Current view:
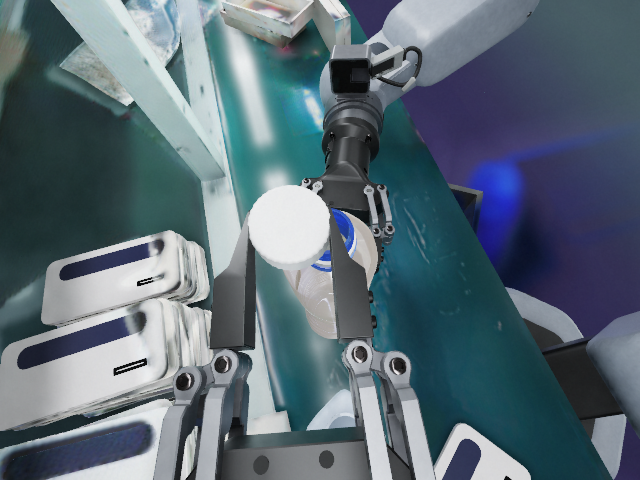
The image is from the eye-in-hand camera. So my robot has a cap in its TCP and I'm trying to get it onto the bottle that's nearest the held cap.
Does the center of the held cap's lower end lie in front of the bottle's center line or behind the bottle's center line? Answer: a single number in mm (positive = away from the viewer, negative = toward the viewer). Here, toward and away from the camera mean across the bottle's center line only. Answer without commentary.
-13
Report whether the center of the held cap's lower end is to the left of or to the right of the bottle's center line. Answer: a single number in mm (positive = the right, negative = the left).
-18
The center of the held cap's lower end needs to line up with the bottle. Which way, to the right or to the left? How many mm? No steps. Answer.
18 mm right
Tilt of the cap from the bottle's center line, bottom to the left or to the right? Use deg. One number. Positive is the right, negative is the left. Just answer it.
-2
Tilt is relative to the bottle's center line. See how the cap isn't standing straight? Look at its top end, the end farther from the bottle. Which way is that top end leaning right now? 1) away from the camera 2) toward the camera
2
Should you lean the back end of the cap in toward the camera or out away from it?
away
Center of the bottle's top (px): (327, 229)
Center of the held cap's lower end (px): (292, 232)
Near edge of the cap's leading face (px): (298, 270)
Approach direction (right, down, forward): [0.06, 0.42, 0.90]
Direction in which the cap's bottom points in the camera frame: [0.00, 0.28, 0.96]
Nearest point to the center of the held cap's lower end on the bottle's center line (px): (325, 203)
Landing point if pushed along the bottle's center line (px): (299, 255)
